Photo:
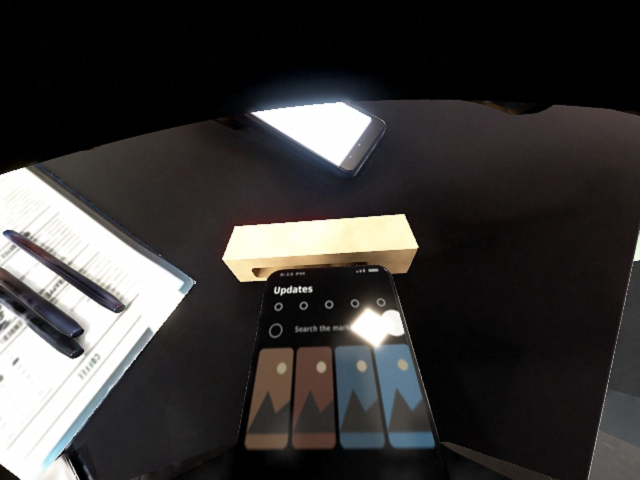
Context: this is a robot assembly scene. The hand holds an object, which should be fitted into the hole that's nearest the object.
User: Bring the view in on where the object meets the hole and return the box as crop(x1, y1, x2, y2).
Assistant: crop(210, 180, 510, 480)
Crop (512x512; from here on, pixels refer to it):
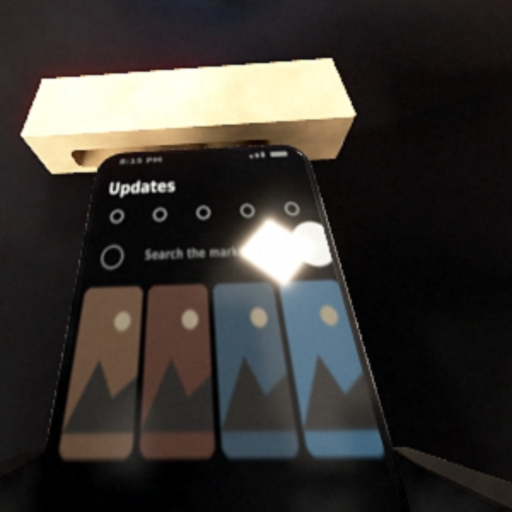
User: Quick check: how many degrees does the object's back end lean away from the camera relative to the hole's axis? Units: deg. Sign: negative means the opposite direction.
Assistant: 0
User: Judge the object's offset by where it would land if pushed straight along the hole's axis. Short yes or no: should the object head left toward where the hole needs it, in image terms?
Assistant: Yes
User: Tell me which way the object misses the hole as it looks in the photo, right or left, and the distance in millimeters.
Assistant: Right, 11.5 millimeters
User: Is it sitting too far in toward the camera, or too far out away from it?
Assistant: Too far in toward the camera
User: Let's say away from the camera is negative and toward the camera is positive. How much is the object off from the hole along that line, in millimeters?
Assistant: +8.7 mm
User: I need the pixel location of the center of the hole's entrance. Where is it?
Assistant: [171, 153]
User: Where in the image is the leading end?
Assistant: [200, 152]
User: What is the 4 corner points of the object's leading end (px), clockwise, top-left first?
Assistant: [109, 150], [293, 141], [290, 153], [114, 162]
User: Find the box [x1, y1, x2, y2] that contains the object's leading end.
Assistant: [109, 141, 293, 162]
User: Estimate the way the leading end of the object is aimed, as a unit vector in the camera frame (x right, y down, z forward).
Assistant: [-0.01, -0.76, 0.65]
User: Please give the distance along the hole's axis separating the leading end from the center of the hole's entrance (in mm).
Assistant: 4.8 mm
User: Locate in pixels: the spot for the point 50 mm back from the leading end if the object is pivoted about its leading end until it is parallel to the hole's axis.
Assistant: [207, 308]
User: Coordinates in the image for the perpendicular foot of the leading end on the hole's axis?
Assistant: [170, 164]
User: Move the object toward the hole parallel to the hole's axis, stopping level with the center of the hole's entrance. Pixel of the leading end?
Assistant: [200, 141]
